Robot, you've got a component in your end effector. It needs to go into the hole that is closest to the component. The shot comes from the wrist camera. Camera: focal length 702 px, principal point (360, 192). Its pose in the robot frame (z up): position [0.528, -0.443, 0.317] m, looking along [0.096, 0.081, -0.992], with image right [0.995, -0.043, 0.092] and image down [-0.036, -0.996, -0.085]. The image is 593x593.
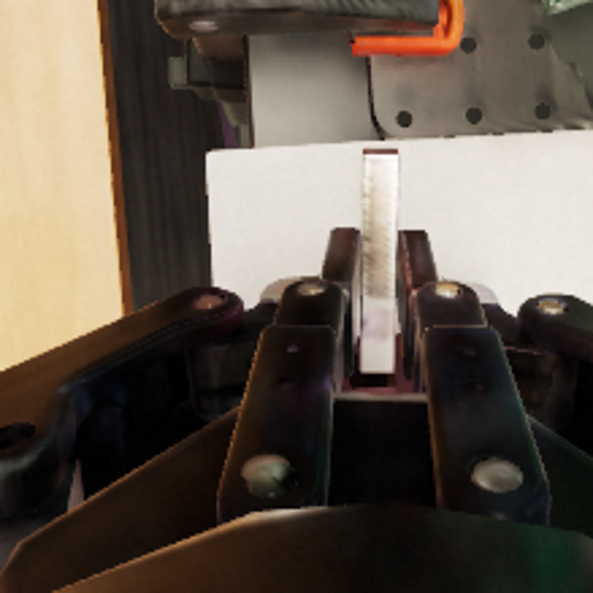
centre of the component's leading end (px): (376, 364)
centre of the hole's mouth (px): (370, 369)
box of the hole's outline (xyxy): [344, 351, 398, 389]
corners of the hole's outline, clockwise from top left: (344, 354), (388, 351), (398, 385), (351, 389)
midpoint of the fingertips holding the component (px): (378, 265)
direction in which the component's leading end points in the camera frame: [-0.01, 0.98, 0.20]
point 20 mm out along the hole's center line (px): (371, 304)
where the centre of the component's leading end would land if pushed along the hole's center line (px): (376, 369)
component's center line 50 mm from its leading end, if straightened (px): (379, 189)

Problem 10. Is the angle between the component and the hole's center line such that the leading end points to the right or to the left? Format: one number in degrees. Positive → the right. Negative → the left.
0

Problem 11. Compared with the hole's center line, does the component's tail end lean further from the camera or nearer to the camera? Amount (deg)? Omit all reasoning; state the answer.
further, 11 degrees

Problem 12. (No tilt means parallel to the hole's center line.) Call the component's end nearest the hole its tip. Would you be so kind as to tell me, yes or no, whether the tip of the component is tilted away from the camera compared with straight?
No

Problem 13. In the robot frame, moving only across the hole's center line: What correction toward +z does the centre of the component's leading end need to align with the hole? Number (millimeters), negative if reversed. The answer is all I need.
0.0

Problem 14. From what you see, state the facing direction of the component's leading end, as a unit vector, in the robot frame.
[-0.03, -0.96, -0.29]

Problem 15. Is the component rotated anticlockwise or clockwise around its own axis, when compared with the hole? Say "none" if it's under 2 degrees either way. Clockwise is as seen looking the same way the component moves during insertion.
clockwise

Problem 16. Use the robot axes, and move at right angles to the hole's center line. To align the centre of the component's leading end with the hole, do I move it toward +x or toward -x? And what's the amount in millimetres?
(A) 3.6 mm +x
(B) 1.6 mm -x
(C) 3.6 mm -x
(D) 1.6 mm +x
B

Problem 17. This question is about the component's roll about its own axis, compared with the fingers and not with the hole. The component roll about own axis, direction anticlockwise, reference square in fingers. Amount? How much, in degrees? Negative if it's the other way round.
1

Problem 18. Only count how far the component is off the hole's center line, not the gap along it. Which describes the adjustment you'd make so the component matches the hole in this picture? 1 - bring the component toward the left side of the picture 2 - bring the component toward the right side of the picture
1

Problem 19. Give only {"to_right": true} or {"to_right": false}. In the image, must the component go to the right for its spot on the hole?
{"to_right": false}
